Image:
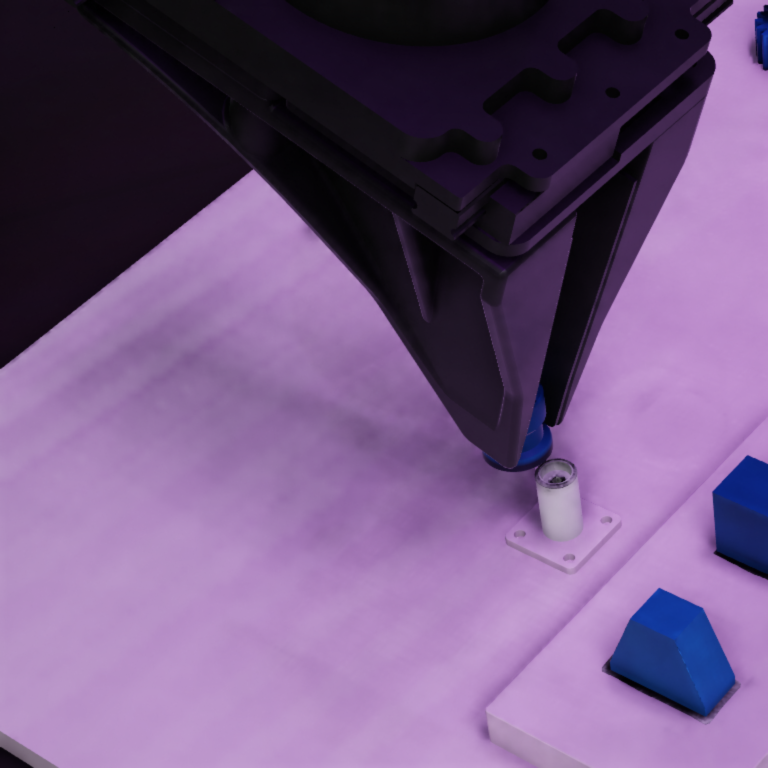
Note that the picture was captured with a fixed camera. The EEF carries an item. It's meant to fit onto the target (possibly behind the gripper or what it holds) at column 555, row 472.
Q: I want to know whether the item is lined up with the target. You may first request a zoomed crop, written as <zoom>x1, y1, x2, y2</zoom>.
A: <zoom>420, 390, 610, 580</zoom>
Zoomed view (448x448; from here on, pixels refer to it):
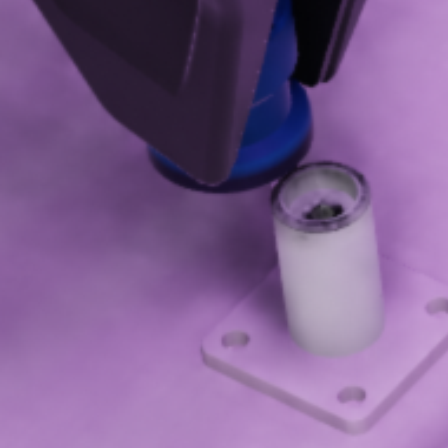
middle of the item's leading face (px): (230, 140)
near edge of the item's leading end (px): (237, 196)
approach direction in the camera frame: [0.14, 0.75, 0.65]
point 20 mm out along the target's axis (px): (296, 14)
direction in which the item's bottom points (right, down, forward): [0.14, 0.76, 0.63]
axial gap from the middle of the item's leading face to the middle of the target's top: 2.2 mm
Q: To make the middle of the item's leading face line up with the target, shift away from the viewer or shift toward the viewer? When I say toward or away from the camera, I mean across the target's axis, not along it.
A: toward
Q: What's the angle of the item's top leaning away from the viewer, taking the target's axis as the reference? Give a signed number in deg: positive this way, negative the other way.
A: 1.4
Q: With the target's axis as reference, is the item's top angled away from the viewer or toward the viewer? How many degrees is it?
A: 1.4 deg away
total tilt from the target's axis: 1.4 deg
